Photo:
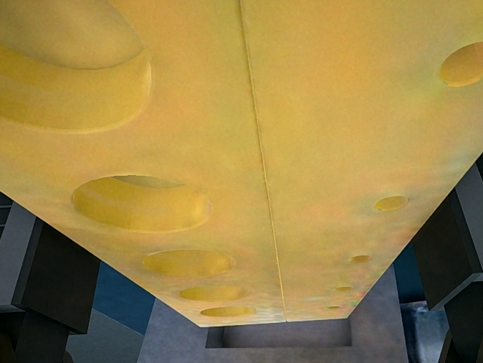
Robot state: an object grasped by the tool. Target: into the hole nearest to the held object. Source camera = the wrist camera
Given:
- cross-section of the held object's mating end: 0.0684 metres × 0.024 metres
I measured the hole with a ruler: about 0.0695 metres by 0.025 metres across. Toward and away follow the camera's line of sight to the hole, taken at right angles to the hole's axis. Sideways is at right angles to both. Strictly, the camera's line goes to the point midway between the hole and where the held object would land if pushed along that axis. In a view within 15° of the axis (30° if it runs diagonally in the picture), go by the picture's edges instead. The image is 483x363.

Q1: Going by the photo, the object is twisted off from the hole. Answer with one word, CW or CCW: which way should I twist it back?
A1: CW
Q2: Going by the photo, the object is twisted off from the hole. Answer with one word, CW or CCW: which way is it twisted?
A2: CCW
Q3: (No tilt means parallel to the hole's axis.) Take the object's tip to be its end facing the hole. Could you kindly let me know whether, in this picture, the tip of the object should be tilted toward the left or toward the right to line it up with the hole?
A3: The tip should be tilted toward the right.
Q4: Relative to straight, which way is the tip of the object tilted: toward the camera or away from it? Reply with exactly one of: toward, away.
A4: away
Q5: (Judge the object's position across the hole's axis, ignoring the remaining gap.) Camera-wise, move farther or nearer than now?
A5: Nearer
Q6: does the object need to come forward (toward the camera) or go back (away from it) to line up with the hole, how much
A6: forward, 7.6 mm
